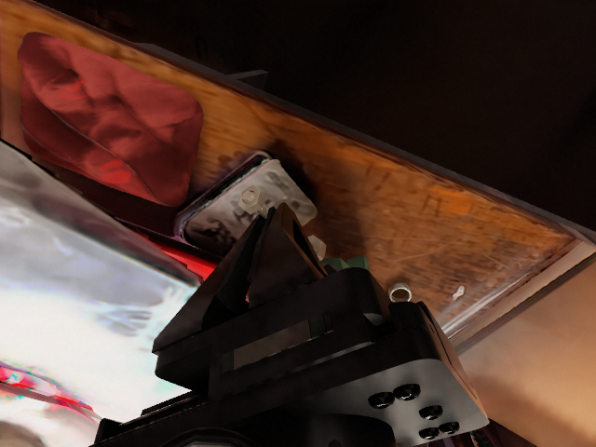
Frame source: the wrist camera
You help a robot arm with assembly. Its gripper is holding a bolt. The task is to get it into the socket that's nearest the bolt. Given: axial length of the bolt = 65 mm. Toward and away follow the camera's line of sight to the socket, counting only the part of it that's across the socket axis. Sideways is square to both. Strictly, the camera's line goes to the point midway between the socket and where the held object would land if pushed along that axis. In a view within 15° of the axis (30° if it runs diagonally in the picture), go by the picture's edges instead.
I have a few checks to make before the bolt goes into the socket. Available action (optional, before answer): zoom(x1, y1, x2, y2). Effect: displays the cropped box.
zoom(240, 180, 380, 320)
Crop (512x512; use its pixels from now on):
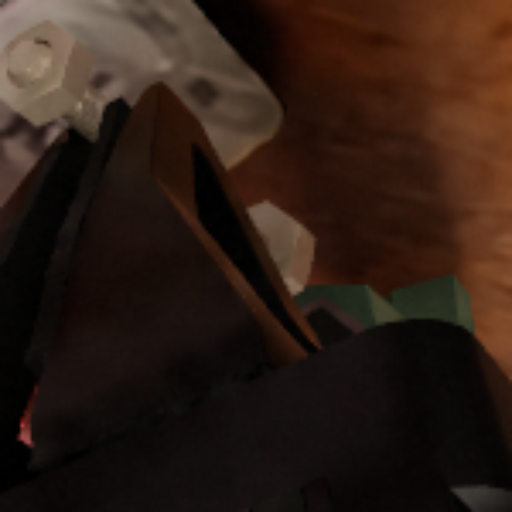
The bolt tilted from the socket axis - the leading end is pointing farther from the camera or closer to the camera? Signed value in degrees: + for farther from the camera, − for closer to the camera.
8
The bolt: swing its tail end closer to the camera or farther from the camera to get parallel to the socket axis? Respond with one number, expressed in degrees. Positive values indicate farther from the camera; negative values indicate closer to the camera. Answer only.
8
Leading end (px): [271, 263]
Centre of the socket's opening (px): [309, 355]
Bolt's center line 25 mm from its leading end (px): [192, 197]
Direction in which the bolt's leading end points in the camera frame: [0.49, 0.44, 0.75]
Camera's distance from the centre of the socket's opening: 21.7 cm
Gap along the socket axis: 21.9 mm
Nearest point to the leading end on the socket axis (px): [237, 301]
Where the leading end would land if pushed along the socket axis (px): [340, 319]
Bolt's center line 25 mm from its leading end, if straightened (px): [179, 188]
